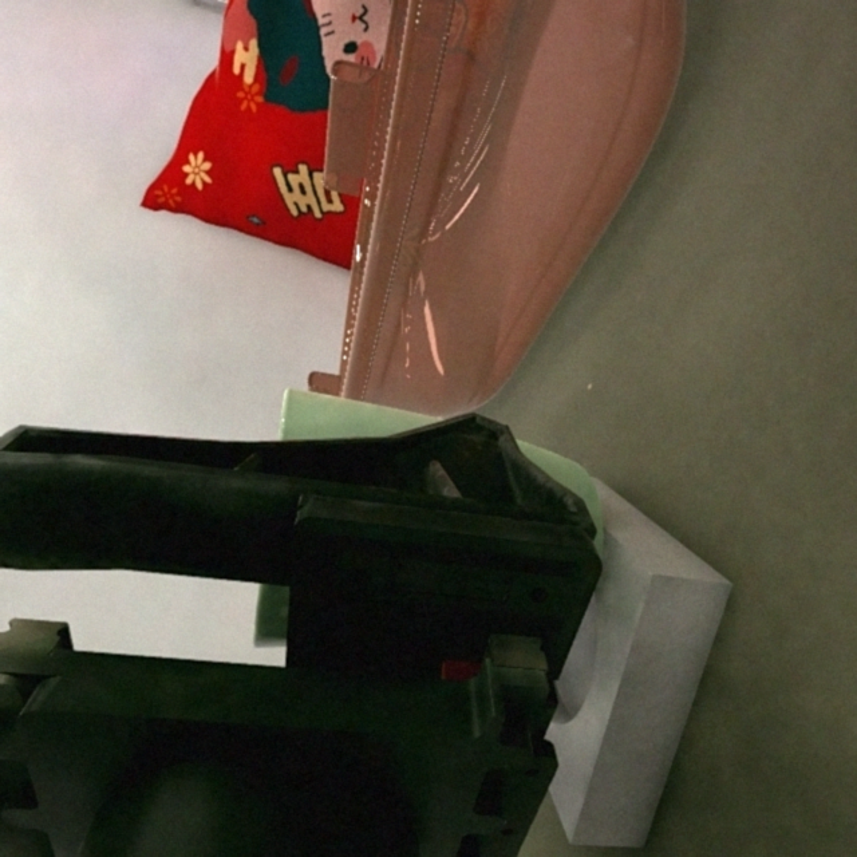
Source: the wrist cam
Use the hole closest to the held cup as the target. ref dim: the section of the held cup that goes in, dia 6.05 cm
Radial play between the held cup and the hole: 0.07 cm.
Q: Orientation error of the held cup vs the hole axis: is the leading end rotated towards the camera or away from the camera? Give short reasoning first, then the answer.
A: Leading end at (563, 537)
10 mm back along its center line: (537, 535)
If it were straight, that would be at (536, 534)
The difference has a component of 0.8 px towards the camera
At about 1.08 px/mm, that's 0.8 / 1.08 = 0.7 mm
Its back end leans asin(0.7 / 10) = 4° that way, so its leading end points away from the camera
Final answer: away

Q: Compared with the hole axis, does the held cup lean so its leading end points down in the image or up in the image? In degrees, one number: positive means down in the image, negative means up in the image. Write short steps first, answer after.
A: Leading end at (563, 537)
10 mm back along its center line: (537, 535)
If it were straight, that would be at (536, 534)
The difference has a component of 1.3 px down in the image
At about 2.86 px/mm, that's 1.3 / 2.86 = 0.5 mm
Its back end leans asin(0.5 / 10) = 3° that way, so its leading end points up in the image
Final answer: -3

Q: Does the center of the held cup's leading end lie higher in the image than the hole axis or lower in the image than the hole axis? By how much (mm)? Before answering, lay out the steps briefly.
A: Leading end at (563, 537), hole at (555, 627)
Gap along the axis ≈ 3.0 mm
Pushed straight in, it lands at (570, 538)
Its miss has a component of 90.5 px up in the image
Scale that way ≈ 2.87 px/mm
Offset = 90.5 / 2.87 = 31.5 mm
Final answer: 31.5 mm higher

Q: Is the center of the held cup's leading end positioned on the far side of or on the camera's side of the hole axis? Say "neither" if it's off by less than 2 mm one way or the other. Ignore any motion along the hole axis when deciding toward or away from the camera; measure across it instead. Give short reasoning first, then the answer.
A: Leading end at (563, 537), hole at (555, 627)
Gap along the axis ≈ 3.0 mm
Pushed straight in, it lands at (570, 538)
Its miss has a component of 9.9 px towards the camera
Scale that way ≈ 1.19 px/mm
Offset = 9.9 / 1.19 = 8.3 mm
Final answer: camera's side

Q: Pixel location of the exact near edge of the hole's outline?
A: (597, 640)

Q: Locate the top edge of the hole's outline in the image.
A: (560, 540)

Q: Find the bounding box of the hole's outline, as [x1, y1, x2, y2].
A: [524, 541, 597, 724]

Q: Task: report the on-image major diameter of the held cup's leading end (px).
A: 159

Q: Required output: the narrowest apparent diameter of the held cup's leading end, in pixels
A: 77

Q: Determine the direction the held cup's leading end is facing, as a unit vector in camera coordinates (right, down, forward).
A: [0.96, 0.13, 0.25]

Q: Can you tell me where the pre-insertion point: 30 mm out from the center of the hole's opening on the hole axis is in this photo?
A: (475, 619)

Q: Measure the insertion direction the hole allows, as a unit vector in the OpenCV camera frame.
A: [0.97, 0.16, 0.17]

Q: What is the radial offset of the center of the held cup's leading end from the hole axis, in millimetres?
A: 32.6
